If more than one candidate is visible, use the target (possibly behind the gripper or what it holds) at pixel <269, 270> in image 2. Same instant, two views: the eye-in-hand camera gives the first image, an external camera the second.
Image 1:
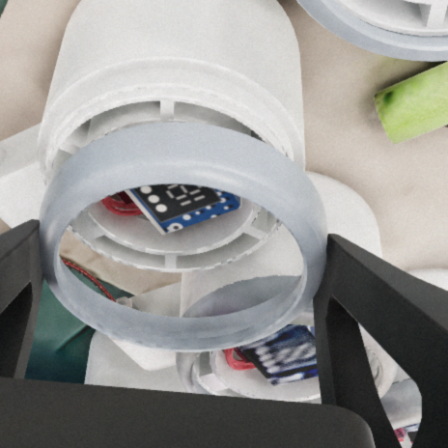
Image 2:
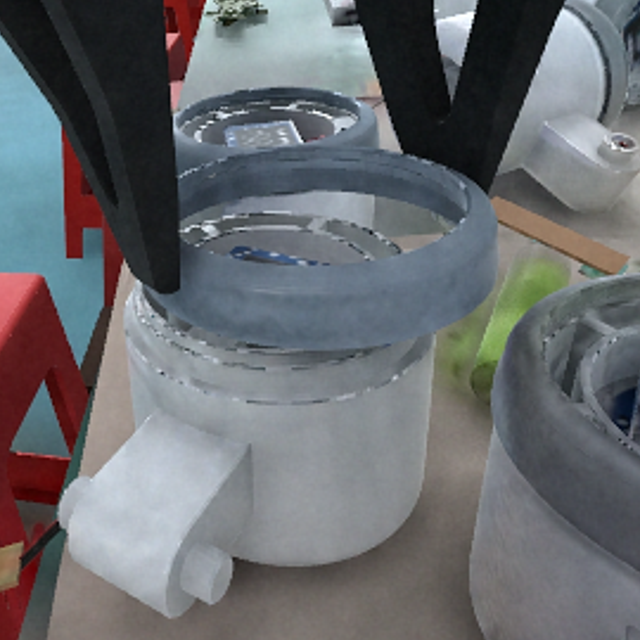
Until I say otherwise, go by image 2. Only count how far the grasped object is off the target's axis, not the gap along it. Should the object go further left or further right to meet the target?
left

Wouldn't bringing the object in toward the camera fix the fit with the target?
No
